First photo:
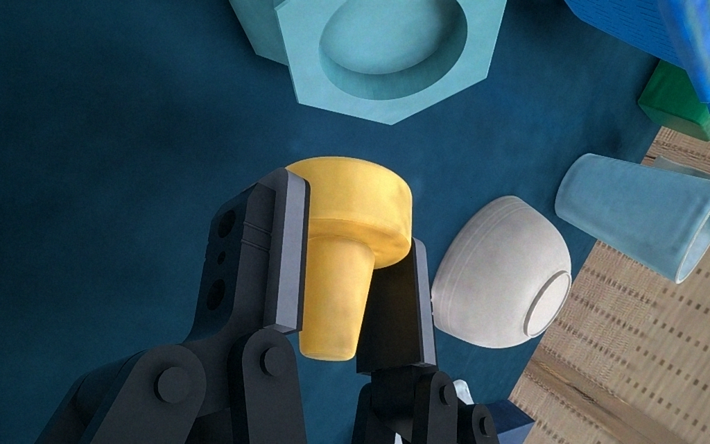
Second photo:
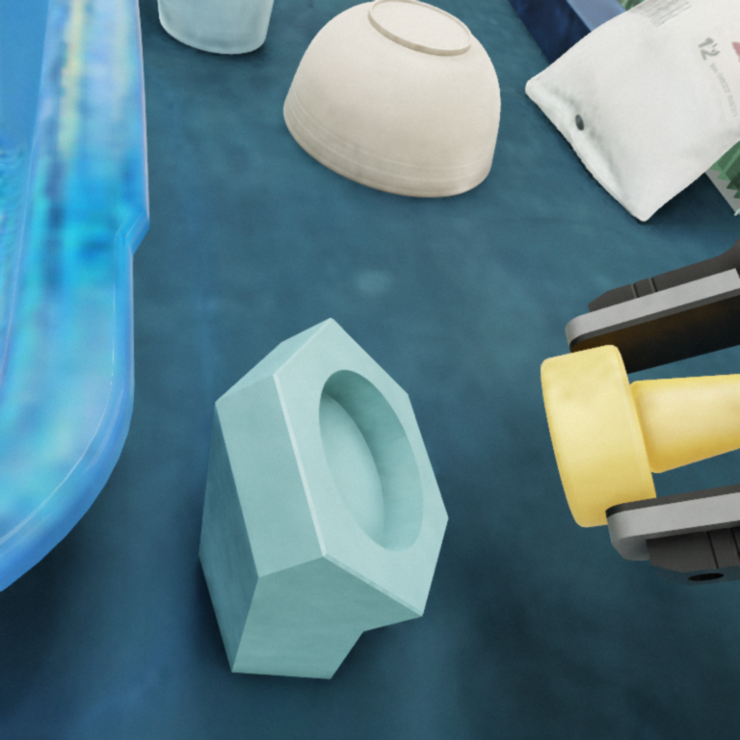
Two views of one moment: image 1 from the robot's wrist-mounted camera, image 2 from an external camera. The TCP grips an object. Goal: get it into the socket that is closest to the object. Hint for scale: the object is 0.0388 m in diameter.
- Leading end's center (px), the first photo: (342, 191)
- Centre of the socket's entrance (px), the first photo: (392, 48)
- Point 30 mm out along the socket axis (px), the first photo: (411, 134)
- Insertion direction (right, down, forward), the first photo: [-0.12, -0.88, 0.45]
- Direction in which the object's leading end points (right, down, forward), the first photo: [0.07, -0.91, 0.41]
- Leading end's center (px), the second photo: (559, 442)
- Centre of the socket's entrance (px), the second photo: (375, 457)
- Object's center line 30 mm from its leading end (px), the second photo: (700, 416)
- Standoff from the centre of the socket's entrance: 34.1 mm
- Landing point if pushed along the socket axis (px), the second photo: (429, 487)
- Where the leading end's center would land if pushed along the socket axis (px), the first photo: (330, 98)
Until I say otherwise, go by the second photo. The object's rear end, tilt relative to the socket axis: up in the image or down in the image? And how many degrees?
Down, 9°
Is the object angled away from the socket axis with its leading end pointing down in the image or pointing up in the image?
Up
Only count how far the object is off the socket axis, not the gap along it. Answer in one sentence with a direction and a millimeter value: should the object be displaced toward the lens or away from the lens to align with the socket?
It should be displaced 23.1 mm toward the lens.
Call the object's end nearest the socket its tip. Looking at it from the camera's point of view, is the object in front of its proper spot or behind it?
behind
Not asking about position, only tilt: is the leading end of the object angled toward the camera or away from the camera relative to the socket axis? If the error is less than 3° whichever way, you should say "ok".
Toward
